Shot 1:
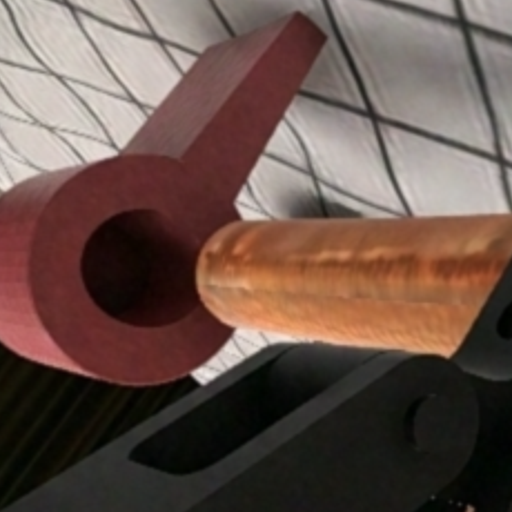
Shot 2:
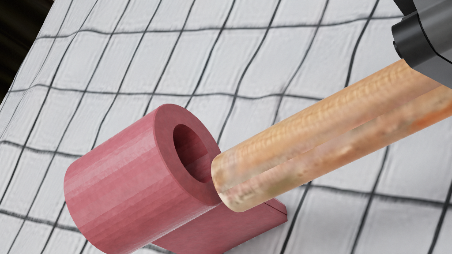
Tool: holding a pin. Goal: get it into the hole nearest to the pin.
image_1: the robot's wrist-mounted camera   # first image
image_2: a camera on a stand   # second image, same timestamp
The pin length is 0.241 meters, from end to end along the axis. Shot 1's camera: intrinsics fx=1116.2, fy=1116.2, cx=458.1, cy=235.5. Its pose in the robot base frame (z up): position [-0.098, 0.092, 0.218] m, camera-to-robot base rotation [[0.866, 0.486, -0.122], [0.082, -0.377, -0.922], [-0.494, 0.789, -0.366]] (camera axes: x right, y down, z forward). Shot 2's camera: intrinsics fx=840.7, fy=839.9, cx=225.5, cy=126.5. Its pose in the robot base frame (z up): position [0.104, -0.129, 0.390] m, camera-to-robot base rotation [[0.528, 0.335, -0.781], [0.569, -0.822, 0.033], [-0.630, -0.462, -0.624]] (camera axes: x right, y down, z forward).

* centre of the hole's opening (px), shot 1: [147, 269]
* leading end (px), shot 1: [248, 274]
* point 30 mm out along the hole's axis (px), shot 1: [202, 270]
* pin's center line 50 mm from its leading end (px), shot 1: [377, 280]
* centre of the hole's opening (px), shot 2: [193, 153]
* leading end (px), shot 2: [227, 185]
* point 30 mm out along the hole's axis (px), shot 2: [247, 120]
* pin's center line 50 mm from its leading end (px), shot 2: [327, 135]
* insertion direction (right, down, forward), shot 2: [-0.77, 0.47, 0.43]
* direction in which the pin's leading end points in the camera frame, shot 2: [-0.79, 0.42, 0.45]
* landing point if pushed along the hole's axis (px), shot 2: [211, 193]
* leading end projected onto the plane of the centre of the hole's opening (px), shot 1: [232, 274]
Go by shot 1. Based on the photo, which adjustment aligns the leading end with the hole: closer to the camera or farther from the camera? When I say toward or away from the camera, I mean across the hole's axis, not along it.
closer
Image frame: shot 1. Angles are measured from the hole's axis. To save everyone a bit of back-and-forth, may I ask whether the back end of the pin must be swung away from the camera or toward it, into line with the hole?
Toward
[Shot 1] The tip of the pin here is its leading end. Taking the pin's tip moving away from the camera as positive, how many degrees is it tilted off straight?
-3°
